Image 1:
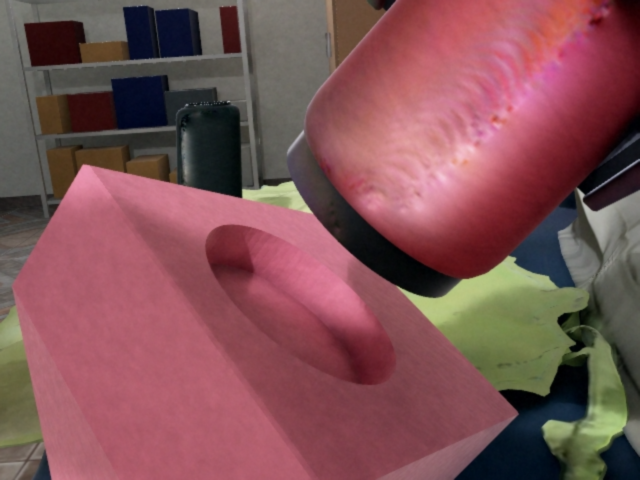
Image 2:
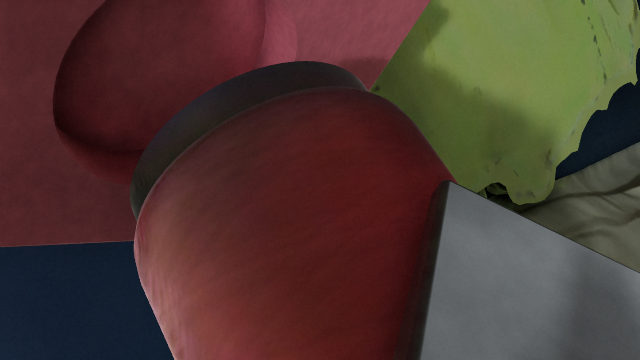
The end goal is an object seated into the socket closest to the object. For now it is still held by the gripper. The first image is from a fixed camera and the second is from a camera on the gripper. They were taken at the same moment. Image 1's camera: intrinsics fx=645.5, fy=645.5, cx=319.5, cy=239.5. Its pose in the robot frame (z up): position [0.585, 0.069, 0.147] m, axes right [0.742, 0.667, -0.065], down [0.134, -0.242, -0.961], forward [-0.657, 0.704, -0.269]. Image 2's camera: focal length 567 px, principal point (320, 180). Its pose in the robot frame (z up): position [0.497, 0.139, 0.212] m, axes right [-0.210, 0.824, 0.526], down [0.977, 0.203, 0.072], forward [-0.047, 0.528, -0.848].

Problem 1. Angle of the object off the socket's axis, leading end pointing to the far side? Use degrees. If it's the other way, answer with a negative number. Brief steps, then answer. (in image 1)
If it were straight, the object would be seen about 77° from end-on
It's seen about 69° from end-on
Its rear end leans 77 - 69 = 8° to the near side, so its leading end points to the far side
=> 8
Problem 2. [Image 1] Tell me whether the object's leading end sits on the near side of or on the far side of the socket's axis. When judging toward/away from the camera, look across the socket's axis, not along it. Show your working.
Image 1: leading end at (372, 215), socket at (304, 298)
Image 2: leading end at (260, 164), socket at (189, 86)
Let g be the gap along the axis, d the offset away from image 1's camera, and s the offset to the right in image 1
s ≈ 0.5 mm
In image 1 it looks 25.6 mm out along the axis: 0.92 g + 0.38 d = 25.6
In image 2 it looks 0.7 mm across the axis (right is positive): 0.84 d - 0.55 s = 0.7
Solving: g = 27.3 mm, d = 1.2 mm
=> Far side
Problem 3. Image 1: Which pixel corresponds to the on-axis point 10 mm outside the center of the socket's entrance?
(327, 268)
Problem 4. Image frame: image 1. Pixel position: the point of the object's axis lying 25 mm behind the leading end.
(444, 138)
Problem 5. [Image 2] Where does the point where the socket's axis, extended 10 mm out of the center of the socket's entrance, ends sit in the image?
(211, 112)
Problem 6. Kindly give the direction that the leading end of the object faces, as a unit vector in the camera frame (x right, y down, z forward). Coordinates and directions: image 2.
[-0.46, -0.73, 0.50]
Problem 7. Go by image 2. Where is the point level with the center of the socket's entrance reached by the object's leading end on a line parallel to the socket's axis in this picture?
(194, 87)
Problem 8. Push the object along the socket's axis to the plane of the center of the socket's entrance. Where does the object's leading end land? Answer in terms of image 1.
(307, 297)
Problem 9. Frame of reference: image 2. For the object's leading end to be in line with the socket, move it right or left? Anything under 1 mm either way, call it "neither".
neither
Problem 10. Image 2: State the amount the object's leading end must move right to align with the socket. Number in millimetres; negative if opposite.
-0.7
